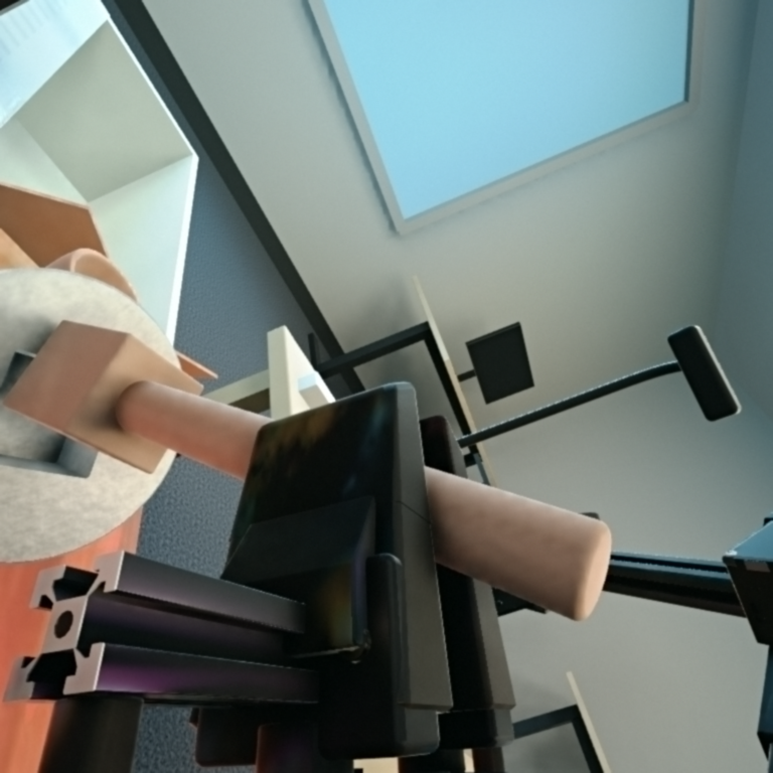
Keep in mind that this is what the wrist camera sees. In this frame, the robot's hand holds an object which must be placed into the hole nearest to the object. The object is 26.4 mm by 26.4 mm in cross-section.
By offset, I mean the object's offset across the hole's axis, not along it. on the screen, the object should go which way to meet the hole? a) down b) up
a
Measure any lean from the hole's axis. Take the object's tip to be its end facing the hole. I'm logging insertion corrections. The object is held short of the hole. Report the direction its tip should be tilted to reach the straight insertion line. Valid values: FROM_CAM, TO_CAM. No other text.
FROM_CAM
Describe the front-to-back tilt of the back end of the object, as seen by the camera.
Leaning away from the camera
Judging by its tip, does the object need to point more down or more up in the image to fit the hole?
down
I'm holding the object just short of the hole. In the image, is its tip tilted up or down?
Up
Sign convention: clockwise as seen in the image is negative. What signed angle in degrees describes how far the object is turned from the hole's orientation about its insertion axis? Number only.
-13.4
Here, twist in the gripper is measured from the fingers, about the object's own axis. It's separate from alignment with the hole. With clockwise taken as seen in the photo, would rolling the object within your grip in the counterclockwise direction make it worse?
No
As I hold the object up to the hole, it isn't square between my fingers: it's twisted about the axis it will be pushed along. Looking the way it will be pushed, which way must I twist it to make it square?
Counterclockwise
